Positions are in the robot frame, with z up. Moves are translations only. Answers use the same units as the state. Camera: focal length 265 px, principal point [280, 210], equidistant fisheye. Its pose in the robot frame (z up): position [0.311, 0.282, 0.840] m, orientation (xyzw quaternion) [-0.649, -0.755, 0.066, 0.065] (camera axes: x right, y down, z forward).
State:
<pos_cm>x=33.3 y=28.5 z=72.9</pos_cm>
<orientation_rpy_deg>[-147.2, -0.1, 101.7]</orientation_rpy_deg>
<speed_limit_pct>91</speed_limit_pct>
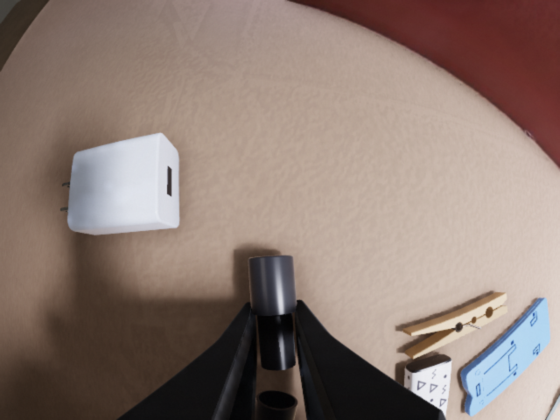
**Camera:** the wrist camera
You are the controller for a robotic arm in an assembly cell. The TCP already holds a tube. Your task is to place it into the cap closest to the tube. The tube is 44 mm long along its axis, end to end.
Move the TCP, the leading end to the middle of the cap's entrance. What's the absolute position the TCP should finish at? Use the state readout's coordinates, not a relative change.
x=35.1 y=28.7 z=72.6
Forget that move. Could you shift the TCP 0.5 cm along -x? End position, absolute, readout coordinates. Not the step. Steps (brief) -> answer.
Now at x=33.3 y=28.5 z=72.9
Move by x=-0.5 y=0.0 z=0.0
x: 33.3 - 0.5 = 32.8
y: 28.5 + 0.0 = 28.5
z: 72.9 + 0.0 = 72.9
=> x=32.8 y=28.5 z=72.9
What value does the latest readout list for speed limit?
91%
